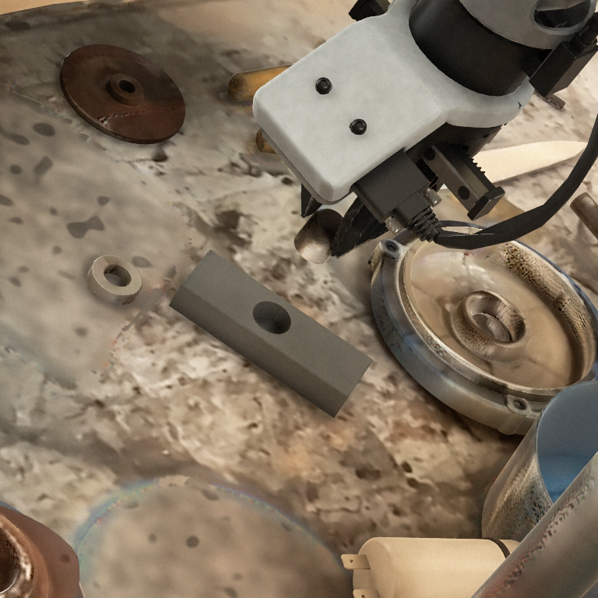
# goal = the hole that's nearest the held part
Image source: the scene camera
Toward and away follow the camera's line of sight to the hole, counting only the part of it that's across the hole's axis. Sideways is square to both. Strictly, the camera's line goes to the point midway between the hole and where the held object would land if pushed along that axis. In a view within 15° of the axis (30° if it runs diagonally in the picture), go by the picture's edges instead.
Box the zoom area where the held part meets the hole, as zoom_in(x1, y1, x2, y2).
zoom_in(210, 180, 410, 380)
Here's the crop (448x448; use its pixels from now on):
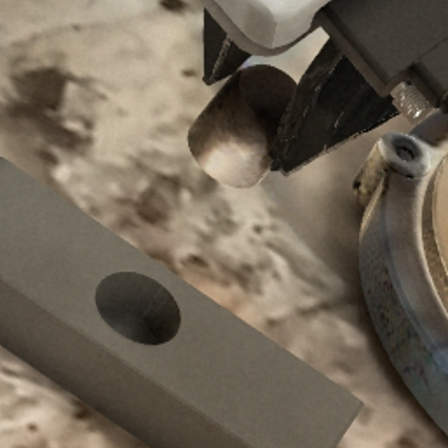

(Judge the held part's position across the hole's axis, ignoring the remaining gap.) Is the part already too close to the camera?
No

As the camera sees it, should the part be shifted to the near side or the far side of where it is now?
the near side

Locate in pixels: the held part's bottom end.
(226, 152)

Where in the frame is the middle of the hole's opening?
(138, 307)

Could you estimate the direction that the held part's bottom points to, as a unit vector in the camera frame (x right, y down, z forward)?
[-0.50, 0.60, 0.62]

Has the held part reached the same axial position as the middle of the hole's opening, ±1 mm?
No

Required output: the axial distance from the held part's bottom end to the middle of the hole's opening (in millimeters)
34.9 mm

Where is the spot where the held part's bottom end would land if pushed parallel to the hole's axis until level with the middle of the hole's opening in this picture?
(149, 276)

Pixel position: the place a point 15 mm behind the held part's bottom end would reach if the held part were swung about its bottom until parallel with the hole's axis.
(260, 97)

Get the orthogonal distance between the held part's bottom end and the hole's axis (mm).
9.5 mm
